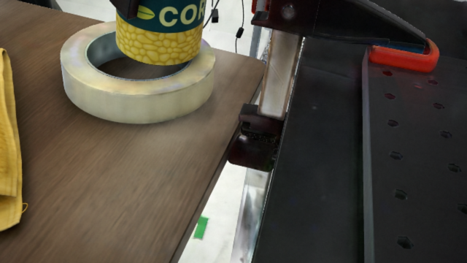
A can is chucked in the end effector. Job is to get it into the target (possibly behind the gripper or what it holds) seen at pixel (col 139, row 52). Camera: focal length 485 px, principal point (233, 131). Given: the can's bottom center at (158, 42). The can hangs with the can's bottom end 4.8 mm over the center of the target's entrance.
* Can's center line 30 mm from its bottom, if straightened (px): (159, 4)
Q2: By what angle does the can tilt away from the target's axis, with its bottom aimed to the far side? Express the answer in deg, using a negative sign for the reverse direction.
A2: 4
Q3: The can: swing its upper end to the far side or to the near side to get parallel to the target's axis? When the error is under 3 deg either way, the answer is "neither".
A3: Far side
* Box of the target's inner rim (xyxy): [86, 29, 190, 79]
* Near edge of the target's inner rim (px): (138, 79)
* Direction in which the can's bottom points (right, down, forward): [-0.16, 0.74, 0.65]
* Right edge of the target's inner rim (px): (191, 54)
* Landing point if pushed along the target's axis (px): (158, 47)
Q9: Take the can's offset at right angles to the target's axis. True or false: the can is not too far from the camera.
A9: False
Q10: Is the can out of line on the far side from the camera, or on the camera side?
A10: On the far side from the camera, 8.2 mm.
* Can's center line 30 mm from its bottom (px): (161, 6)
